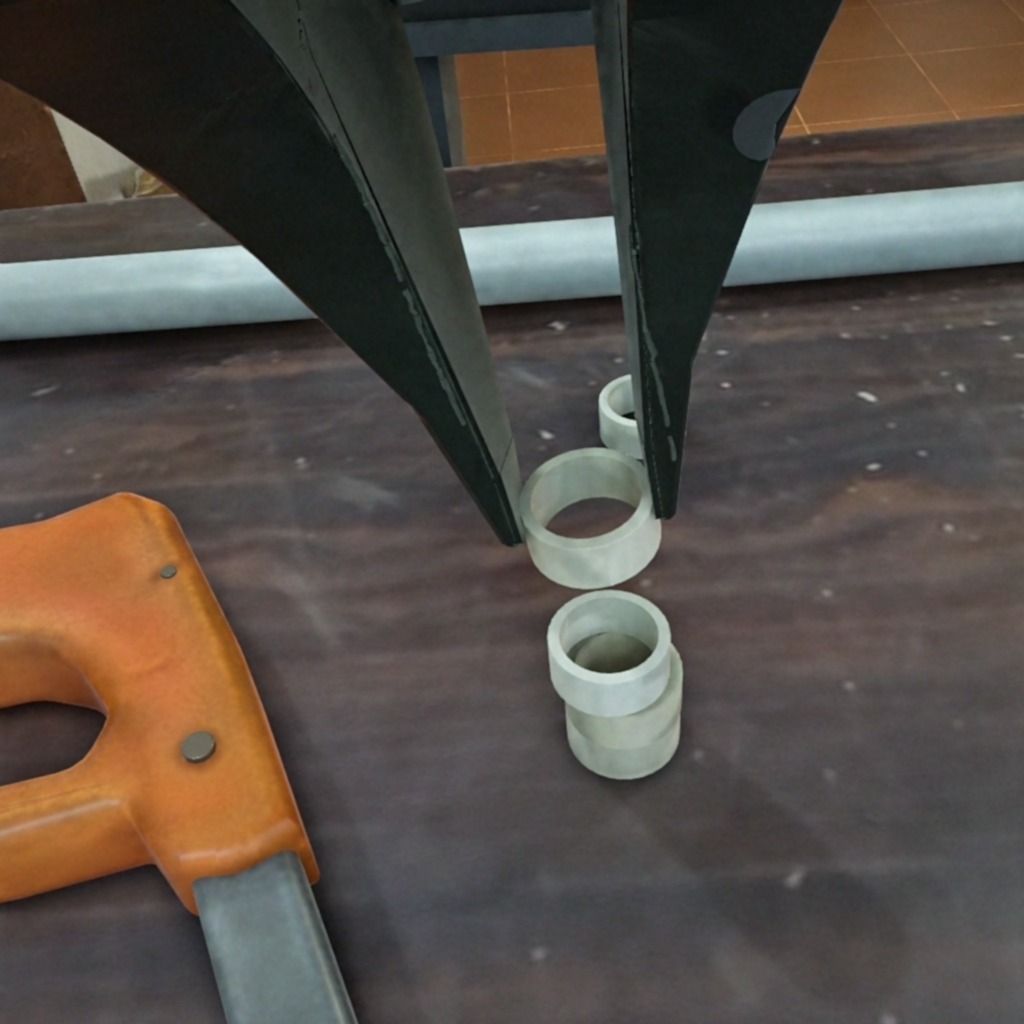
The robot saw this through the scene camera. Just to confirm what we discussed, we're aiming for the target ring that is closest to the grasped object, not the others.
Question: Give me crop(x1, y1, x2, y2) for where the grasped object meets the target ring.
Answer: crop(430, 380, 770, 720)
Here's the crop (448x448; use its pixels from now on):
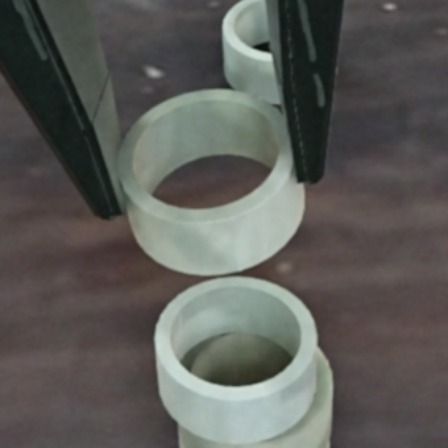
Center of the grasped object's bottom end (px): (216, 206)
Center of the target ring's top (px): (235, 335)
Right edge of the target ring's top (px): (317, 332)
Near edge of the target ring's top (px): (238, 400)
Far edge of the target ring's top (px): (232, 275)
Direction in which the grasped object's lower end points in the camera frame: [0.19, 0.66, 0.73]
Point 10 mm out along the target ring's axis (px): (233, 283)
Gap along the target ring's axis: 22.7 mm
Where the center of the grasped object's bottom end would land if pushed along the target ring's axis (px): (222, 329)
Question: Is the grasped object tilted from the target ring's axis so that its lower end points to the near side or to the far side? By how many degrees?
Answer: 5 degrees to the far side
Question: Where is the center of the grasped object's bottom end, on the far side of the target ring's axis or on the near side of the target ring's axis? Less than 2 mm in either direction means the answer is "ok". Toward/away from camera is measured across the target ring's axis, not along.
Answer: ok
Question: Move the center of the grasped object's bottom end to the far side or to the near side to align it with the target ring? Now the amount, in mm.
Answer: 1.1 mm to the near side
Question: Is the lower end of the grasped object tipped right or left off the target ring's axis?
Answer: Right
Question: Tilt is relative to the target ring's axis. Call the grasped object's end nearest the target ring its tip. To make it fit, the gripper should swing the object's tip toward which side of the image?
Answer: Left
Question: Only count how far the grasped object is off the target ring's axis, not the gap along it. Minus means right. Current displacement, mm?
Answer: 1.7 mm
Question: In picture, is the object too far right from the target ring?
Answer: No
